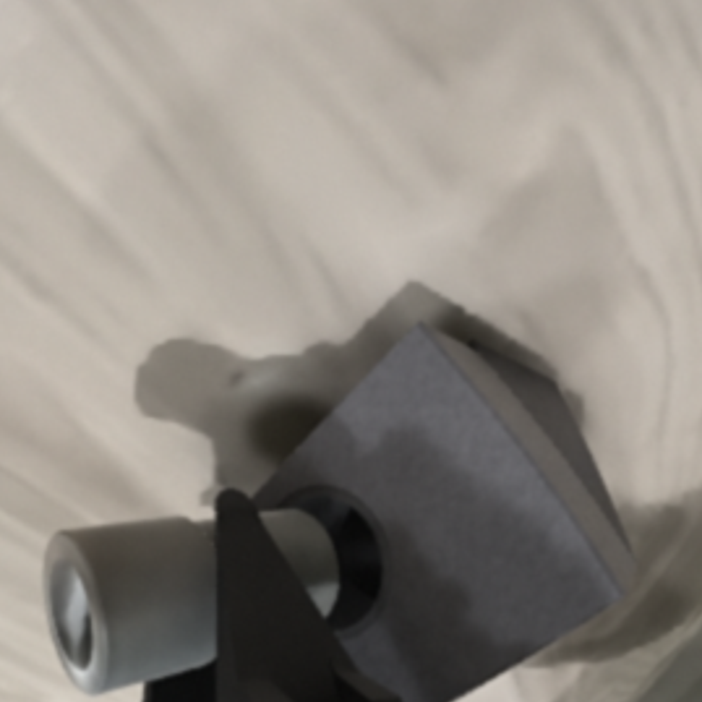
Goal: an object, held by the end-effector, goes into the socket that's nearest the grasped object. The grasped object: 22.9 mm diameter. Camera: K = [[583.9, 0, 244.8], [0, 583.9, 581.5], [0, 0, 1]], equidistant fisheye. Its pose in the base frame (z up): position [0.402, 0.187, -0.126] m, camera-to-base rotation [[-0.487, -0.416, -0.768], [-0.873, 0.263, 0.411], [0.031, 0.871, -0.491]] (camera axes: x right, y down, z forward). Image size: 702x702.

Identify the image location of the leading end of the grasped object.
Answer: (297, 567)
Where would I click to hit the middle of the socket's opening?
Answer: (321, 564)
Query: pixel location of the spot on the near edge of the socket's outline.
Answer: (380, 549)
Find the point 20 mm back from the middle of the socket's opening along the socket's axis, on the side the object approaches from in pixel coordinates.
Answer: (246, 583)
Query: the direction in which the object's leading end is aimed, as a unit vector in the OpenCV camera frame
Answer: [0.79, -0.16, 0.59]
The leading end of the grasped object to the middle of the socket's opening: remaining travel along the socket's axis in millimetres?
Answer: 2.6 mm
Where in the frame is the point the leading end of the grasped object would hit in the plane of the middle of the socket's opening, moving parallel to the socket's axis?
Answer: (306, 565)
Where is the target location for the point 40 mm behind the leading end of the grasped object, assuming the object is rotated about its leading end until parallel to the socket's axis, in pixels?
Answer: (108, 614)
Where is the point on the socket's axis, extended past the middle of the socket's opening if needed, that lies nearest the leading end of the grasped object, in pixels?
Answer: (313, 566)
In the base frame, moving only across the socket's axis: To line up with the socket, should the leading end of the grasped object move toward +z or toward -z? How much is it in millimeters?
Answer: +z, 1.1 mm
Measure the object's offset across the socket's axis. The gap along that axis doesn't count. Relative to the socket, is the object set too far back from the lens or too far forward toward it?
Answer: Too far back from the lens, 3.4 mm.
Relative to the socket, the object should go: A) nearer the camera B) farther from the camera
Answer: A
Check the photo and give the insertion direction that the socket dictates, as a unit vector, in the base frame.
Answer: [-0.82, -0.32, -0.48]
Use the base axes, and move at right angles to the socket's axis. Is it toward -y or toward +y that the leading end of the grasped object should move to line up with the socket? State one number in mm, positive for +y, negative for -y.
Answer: -3.2
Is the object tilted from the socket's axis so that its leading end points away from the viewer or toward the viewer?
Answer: toward
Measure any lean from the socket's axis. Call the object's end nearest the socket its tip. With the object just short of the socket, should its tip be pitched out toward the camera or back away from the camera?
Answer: Back away from the camera
